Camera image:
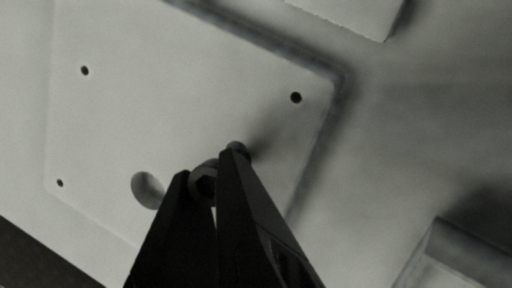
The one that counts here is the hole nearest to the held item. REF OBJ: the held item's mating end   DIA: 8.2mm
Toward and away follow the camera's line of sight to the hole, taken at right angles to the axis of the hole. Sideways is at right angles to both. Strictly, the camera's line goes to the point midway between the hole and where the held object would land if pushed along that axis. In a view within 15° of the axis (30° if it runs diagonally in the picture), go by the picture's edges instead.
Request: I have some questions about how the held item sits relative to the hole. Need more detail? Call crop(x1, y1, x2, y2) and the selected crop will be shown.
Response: crop(180, 110, 290, 220)
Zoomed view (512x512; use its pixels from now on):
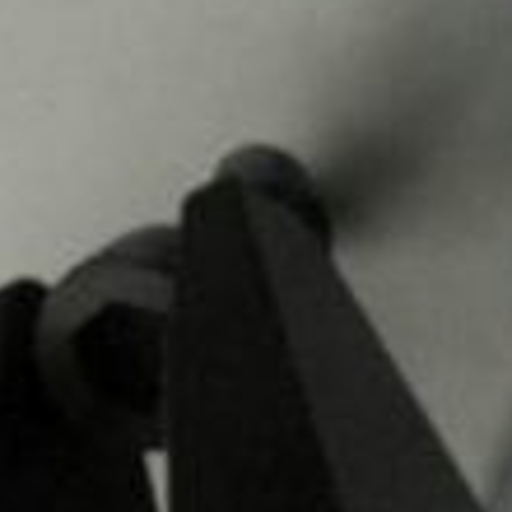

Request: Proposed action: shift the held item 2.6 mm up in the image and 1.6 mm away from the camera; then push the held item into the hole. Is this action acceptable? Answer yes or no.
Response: No. Tilt the held item's rear end 12.9° away from the camera, pivoting on its leading end. Then make that move, and guide it straight in.

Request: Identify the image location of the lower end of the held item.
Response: (280, 235)

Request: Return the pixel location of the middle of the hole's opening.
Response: (266, 200)

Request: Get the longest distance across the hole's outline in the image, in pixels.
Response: 119

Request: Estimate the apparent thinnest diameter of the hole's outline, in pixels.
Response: 93

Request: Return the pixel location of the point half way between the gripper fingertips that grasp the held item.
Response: (157, 269)

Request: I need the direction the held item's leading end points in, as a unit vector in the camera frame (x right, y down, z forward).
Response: [0.31, -0.24, 0.92]

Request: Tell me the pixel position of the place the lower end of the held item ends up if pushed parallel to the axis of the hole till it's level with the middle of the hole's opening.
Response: (301, 216)
